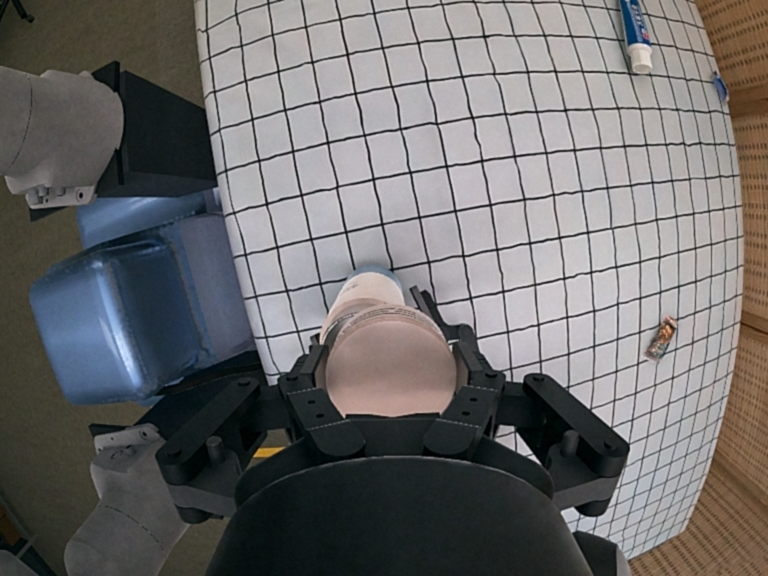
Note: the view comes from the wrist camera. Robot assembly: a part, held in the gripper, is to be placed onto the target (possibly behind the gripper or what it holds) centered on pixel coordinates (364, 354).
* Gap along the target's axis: 25.9 mm
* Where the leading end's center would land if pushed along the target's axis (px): (389, 343)
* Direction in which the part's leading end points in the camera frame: [0.00, -0.17, 0.99]
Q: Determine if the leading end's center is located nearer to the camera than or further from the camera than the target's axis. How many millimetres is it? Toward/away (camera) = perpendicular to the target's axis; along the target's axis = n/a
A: 8.1 mm nearer
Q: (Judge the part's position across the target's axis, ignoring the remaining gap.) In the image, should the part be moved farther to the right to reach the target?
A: No
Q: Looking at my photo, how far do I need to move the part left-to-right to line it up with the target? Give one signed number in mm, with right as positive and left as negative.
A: -15.2 mm
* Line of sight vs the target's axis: 23°
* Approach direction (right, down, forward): [0.00, -0.21, 0.98]
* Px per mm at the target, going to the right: 1.6
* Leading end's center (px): (390, 360)
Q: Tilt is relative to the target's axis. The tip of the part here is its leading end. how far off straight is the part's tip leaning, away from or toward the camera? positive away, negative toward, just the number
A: +3°
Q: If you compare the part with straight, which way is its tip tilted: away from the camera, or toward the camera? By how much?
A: Away from the camera, 3 degrees
